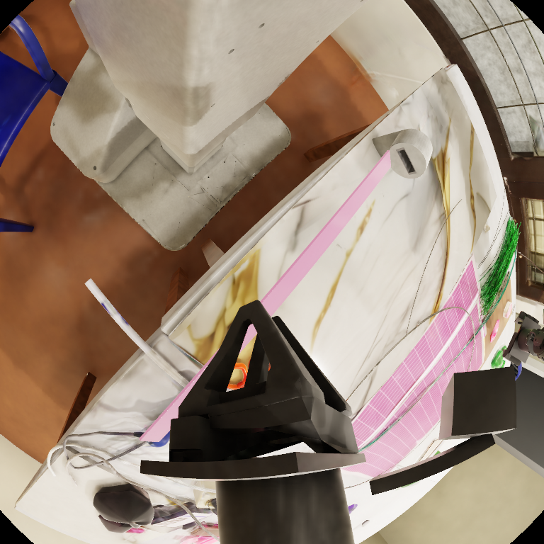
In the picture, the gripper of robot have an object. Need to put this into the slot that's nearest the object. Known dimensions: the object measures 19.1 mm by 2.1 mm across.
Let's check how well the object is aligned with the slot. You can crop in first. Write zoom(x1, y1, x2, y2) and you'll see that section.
zoom(340, 120, 440, 220)
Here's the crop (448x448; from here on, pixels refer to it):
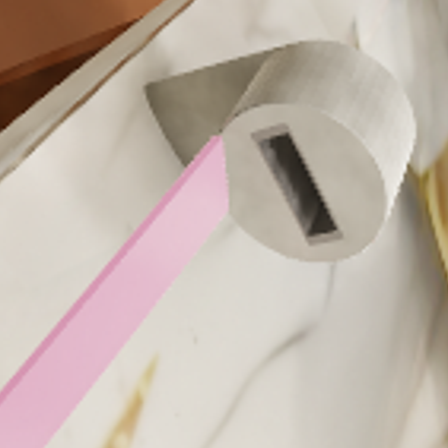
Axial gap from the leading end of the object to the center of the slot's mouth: 5 mm
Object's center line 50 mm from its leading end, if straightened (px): x=142, y=299
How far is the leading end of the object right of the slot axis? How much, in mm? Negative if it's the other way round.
-16
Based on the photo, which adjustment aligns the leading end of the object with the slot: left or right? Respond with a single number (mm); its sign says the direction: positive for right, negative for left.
16
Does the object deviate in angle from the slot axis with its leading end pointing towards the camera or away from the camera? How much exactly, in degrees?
Towards, 4°
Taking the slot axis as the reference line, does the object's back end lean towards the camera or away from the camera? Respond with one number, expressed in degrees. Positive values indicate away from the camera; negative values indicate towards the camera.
4
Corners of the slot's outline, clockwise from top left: x=256, y=141, x=288, y=132, x=338, y=230, x=307, y=237
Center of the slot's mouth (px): x=298, y=185
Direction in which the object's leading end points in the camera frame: [0.64, -0.73, 0.23]
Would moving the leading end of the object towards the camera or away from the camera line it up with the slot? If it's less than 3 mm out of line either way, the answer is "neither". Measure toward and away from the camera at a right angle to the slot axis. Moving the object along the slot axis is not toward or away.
Towards
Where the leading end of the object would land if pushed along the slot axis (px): x=229, y=160
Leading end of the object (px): x=222, y=172
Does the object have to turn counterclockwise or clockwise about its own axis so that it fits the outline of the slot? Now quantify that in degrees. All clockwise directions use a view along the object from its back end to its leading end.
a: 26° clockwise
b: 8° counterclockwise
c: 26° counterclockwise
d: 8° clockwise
c
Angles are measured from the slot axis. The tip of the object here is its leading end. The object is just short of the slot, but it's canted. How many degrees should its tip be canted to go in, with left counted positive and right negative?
+4°
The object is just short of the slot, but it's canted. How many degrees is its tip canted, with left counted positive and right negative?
-4°
